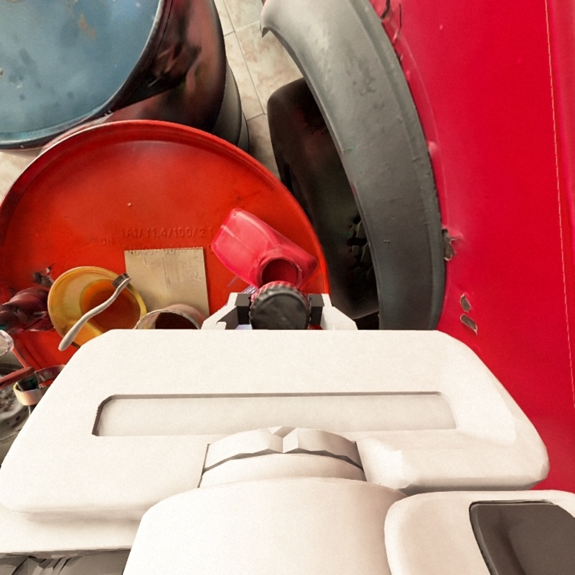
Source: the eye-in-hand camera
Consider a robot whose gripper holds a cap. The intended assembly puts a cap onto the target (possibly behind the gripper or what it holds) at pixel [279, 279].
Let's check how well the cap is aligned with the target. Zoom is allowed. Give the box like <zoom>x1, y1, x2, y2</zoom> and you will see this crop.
<zoom>180, 200, 340, 360</zoom>
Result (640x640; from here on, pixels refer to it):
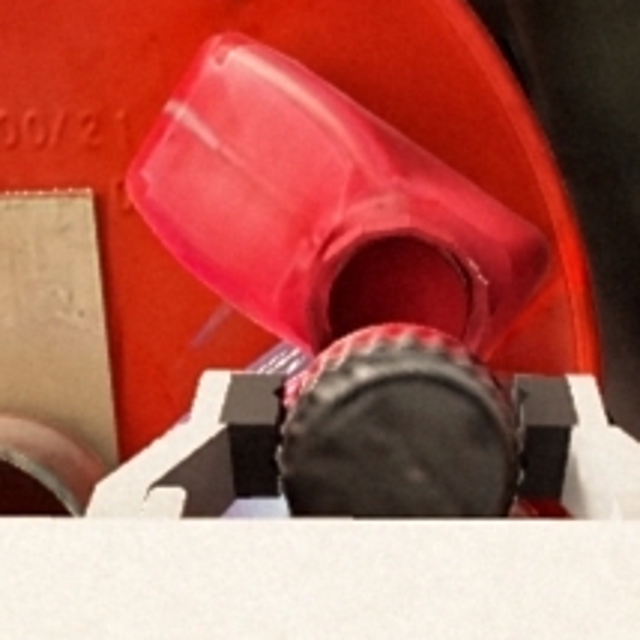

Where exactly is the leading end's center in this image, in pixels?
[399, 437]

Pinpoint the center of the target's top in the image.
[398, 319]

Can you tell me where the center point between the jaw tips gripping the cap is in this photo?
[399, 397]

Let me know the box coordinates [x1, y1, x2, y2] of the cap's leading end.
[286, 325, 511, 546]

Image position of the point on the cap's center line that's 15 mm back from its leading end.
[400, 454]

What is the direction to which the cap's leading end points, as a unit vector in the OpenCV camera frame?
[-0.04, -0.12, 0.99]

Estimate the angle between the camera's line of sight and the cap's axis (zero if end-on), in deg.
12°

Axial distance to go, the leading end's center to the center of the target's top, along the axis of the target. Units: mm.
Hard to tell when looking along the axis: roughly 10 to 30 mm. A look from the side would help.

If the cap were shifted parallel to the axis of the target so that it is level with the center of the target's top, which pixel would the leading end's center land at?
[398, 413]

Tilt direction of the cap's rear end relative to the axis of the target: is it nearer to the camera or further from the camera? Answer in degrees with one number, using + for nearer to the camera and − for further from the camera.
8

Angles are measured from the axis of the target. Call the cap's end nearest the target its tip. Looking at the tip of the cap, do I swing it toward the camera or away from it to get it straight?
Toward

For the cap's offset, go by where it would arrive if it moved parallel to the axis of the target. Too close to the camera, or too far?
Too far.

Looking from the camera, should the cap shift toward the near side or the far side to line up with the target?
Near side
